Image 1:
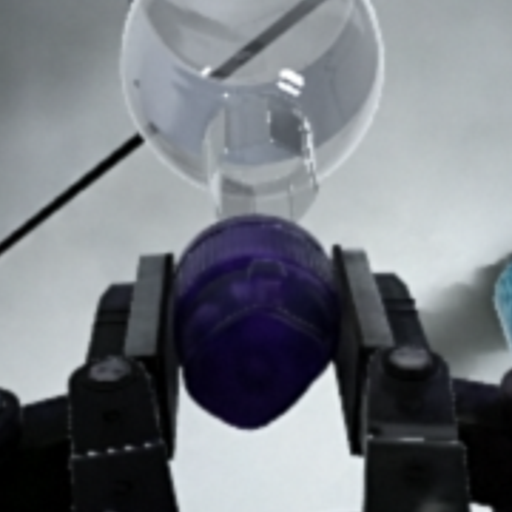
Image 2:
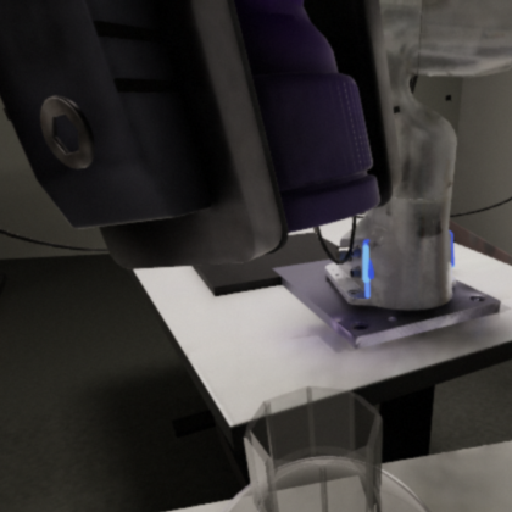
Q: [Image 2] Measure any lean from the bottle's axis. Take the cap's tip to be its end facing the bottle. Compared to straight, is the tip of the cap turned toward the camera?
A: Yes

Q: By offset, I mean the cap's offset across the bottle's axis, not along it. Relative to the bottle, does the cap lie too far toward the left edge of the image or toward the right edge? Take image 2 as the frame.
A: It lies too far toward the left edge.

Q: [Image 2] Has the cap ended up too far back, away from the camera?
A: No

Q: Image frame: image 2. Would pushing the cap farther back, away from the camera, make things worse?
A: No

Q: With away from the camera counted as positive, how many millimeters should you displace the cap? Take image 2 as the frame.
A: 1 mm

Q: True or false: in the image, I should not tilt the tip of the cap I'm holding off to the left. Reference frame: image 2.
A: False

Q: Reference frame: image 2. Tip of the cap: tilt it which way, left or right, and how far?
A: 9° to the left

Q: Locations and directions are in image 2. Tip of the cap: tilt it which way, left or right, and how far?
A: 9° to the left
